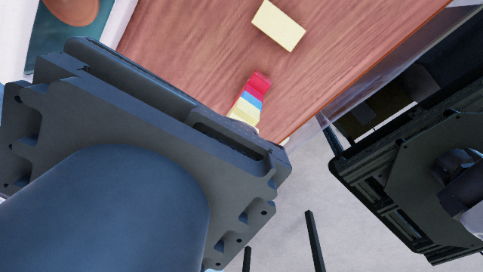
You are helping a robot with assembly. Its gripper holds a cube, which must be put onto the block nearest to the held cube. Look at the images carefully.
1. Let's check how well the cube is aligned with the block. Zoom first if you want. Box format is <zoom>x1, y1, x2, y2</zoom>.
<zoom>180, 80, 280, 180</zoom>
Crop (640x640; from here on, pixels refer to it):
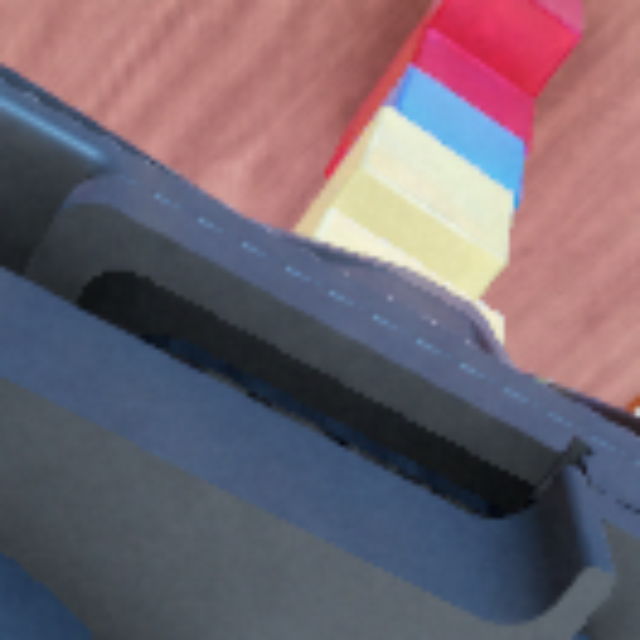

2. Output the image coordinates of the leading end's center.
(364, 341)

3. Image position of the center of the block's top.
(382, 281)

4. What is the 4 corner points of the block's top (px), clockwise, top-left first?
(360, 158), (511, 262), (403, 394), (259, 300)

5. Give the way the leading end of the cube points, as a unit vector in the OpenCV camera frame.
[0.10, -0.38, 0.92]

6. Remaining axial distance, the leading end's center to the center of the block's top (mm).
29 mm

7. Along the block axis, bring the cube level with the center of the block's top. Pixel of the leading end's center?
(389, 257)

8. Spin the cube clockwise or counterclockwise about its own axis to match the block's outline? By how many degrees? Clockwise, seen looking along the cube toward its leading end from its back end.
2° clockwise

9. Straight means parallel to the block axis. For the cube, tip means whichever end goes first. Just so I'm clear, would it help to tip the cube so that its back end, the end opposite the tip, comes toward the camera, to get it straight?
No

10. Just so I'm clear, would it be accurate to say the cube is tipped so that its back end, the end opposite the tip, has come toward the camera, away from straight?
Yes

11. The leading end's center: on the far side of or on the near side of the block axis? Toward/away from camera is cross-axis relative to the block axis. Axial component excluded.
near side
